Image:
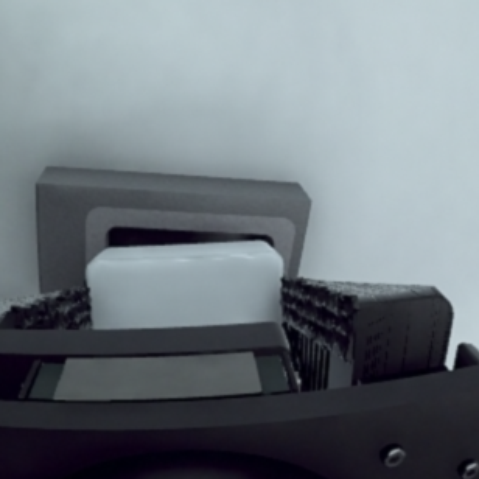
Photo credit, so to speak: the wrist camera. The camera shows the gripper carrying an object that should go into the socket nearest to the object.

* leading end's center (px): (189, 328)
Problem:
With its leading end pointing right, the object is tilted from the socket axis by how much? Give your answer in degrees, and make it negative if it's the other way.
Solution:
2
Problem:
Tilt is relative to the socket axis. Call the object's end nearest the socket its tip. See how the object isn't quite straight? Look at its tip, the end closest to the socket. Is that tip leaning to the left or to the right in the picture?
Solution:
Right
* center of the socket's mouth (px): (185, 303)
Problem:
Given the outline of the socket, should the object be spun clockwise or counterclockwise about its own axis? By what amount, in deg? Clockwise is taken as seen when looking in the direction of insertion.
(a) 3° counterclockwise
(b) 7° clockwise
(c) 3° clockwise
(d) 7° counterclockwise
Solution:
b
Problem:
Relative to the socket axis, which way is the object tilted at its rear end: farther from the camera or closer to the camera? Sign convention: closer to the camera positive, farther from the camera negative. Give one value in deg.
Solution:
19
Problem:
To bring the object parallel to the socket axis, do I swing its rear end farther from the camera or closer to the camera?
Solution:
farther
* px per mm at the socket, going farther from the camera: 2.2
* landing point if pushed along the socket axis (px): (187, 305)
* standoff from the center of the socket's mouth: 15 mm
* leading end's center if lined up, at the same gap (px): (187, 326)
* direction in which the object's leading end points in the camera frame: [-0.05, -0.02, 1.00]
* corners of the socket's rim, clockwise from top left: (105, 225), (276, 235), (252, 365), (104, 361)
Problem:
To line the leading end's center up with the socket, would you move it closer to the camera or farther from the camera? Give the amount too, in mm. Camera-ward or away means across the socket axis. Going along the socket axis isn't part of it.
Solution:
closer, 1 mm
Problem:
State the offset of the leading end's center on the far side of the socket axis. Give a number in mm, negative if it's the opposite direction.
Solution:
1
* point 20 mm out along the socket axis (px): (188, 335)
